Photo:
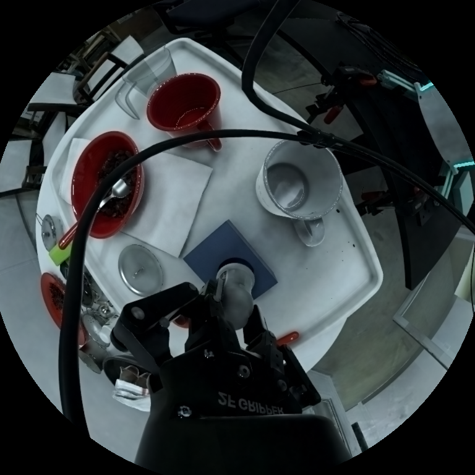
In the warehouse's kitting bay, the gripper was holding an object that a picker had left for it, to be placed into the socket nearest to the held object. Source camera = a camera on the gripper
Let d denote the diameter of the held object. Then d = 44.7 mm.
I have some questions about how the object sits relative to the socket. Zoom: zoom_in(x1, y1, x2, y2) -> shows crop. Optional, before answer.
zoom_in(190, 240, 290, 340)
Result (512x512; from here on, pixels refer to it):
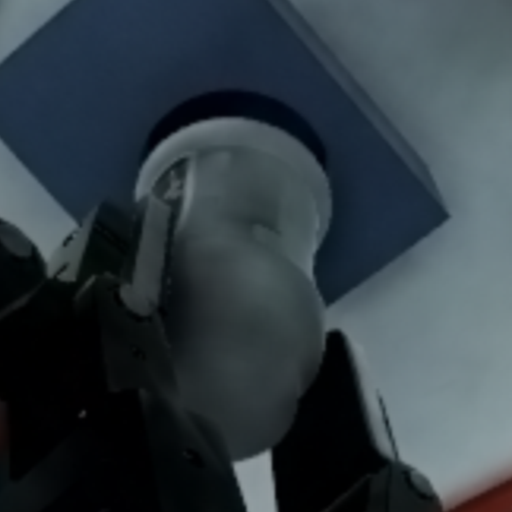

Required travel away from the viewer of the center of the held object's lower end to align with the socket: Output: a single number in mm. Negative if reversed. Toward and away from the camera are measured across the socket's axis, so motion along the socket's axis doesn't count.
4

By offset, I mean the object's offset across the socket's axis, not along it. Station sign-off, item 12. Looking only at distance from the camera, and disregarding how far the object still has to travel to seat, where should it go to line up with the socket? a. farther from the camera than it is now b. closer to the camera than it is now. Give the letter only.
a
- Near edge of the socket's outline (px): (244, 90)

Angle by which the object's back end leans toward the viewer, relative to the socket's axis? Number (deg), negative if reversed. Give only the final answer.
-6.4

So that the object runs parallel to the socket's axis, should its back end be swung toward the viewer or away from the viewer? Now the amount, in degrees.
6.4° toward
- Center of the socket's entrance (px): (233, 183)
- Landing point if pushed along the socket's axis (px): (236, 170)
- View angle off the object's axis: 30.0°
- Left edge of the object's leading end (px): (136, 191)
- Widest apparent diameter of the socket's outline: 195 px
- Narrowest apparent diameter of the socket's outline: 178 px
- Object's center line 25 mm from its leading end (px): (226, 264)
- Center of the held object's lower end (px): (232, 204)
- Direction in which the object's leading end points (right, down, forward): [0.04, -0.27, 0.96]
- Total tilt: 6.4°
